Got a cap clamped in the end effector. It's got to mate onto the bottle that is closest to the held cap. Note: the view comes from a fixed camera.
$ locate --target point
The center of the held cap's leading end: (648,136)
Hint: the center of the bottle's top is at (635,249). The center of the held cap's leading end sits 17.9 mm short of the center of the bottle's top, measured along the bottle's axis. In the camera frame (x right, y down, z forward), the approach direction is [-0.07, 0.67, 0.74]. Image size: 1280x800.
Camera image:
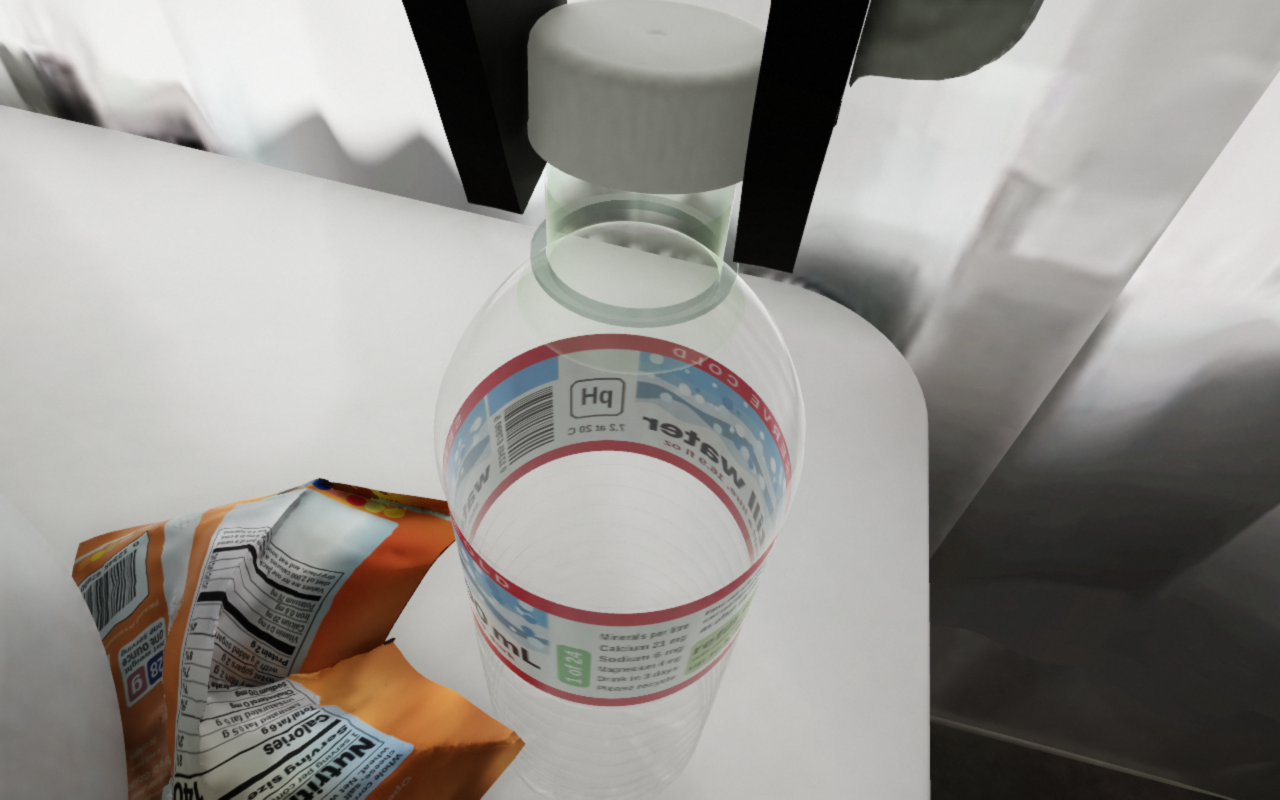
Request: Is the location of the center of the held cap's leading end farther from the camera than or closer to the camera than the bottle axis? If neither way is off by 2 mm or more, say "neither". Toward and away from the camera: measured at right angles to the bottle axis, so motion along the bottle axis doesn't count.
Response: Closer
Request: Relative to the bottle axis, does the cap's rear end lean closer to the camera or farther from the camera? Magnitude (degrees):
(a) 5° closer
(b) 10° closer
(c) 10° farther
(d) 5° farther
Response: d
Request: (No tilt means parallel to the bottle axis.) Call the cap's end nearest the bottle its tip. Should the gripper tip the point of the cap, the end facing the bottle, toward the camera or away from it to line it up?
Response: Away from it
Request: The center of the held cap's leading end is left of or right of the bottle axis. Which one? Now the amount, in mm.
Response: 0 mm
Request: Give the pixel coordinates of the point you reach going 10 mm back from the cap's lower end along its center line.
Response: (656,44)
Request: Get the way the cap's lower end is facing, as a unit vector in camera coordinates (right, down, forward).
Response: [-0.08, 0.72, 0.68]
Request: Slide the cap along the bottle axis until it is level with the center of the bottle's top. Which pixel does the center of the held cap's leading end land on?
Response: (637,260)
